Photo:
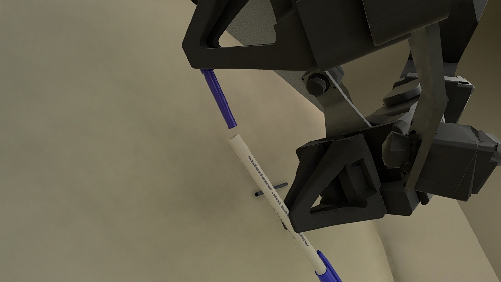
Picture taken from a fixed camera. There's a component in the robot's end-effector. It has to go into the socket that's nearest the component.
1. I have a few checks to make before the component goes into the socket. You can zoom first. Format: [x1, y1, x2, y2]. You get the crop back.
[170, 70, 270, 170]
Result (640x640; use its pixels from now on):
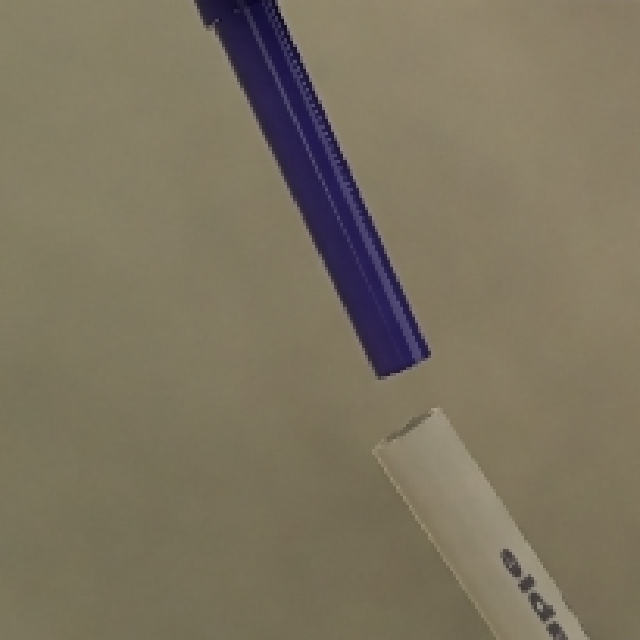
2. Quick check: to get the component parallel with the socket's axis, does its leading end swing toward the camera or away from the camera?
toward
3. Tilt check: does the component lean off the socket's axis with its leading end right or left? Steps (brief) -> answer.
Leading end at [403, 365]
30 mm back along its center line: [273, 79]
If it were straight, that would be at [233, 105]
The difference has a component of 47.0 px right
At about 10.42 px/mm, that's 47.0 / 10.42 = 4.5 mm
Its back end leans asin(4.5 / 30) = 9° that way, so its leading end points left
Final answer: left
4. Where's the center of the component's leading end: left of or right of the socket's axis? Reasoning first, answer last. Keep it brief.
Leading end at [403, 365], socket at [405, 429]
Gap along the axis ≈ 5.7 mm
Pushed straight in, it lands at [434, 412]
Its miss has a component of 32.6 px right
Scale that way ≈ 9.85 px/mm
Offset = 32.6 / 9.85 = 3.3 mm
Final answer: right
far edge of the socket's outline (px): [404, 426]
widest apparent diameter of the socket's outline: 65 px
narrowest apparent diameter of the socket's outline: 6 px
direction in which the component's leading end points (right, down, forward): [0.39, 0.89, 0.25]
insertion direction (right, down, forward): [0.54, 0.83, 0.16]
